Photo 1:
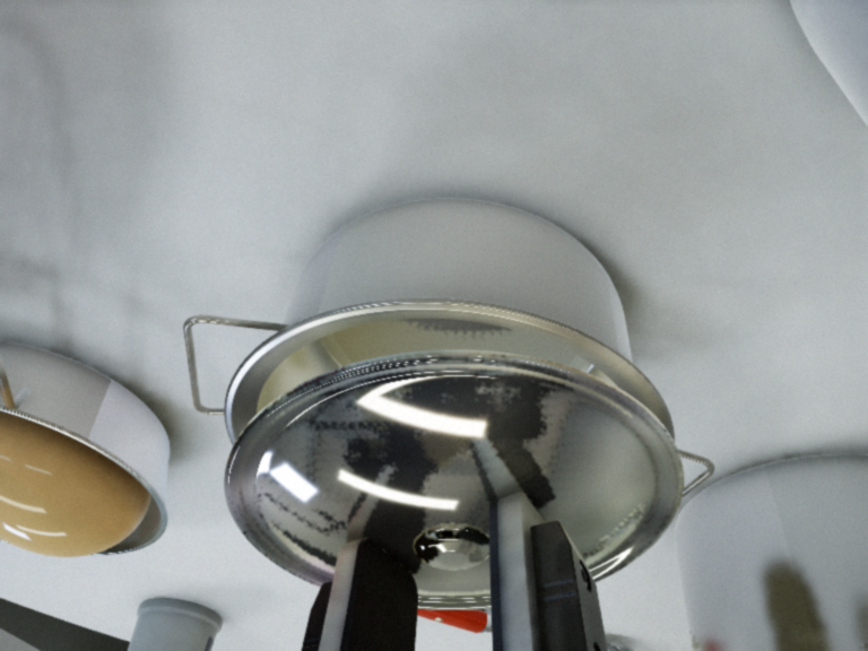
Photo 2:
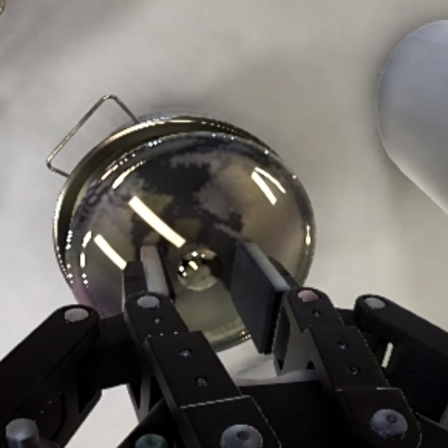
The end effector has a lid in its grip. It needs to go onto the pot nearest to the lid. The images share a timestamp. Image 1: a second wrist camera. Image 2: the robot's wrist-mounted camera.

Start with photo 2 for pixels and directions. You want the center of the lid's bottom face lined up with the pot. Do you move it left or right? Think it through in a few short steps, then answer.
Leading end at [195, 257], pot at [181, 241]
Gap along the axis ≈ 14.3 mm
Pushed straight on, it lands at [192, 237]
Its miss has a component of 11.4 px right
Scale that way ≈ 2.62 px/mm
Offset = 11.4 / 2.62 = 4.4 mm
=> Left
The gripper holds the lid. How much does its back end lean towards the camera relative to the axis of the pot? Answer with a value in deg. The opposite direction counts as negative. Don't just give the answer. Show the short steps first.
Leading end at [195, 257]
10 mm back along its center line: [200, 271]
If it were straight, that would be at [197, 272]
The difference has a component of 0.2 px towards the camera
At about 2.48 px/mm, that's 0.2 / 2.48 = 0.1 mm
Its back end leans asin(0.1 / 10) = 1° that way, so its leading end points away from the camera
=> 1
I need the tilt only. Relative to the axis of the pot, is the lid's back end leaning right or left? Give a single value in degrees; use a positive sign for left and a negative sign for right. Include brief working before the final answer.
Leading end at [195, 257]
10 mm back along its center line: [200, 271]
If it were straight, that would be at [197, 272]
The difference has a component of 3.3 px right
At about 2.94 px/mm, that's 3.3 / 2.94 = 1.1 mm
Its back end leans asin(1.1 / 10) = 6° that way, so its leading end points left
=> -6
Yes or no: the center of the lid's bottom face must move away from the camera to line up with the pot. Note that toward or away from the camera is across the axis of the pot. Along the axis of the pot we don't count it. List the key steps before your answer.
Photo 2: leading end at [195, 257], pot at [181, 241]
Photo 1: leading end at [452, 505], pot at [444, 454]
Let g be the gap along the axis, d the offset away from photo 2's camera, and s the offset to the right in photo 2
s ≈ 4.3 mm
In photo 2 it looks 6.0 mm out along the axis: 0.49 g + 0.87 d - 0.02 s = 6.0
In photo 1 it looks 10.2 mm out along the axis: 0.85 g + 0.4 d - 0.34 s = 10.2
Solving: g = 14.2 mm, d = -1.0 mm
=> Yes
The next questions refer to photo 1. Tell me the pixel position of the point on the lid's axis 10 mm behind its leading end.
[453, 551]
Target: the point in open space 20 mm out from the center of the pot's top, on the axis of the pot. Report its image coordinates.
[437, 539]
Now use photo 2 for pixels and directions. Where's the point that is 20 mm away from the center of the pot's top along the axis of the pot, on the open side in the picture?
[184, 269]
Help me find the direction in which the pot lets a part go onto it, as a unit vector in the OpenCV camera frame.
[0.07, -0.52, 0.85]
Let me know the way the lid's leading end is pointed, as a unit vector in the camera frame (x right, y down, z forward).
[-0.04, -0.50, 0.87]
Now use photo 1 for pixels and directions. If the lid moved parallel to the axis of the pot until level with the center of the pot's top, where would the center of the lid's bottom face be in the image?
[456, 446]
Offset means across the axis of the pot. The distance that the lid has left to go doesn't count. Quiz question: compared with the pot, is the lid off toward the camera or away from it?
Toward it
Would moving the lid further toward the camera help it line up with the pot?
No
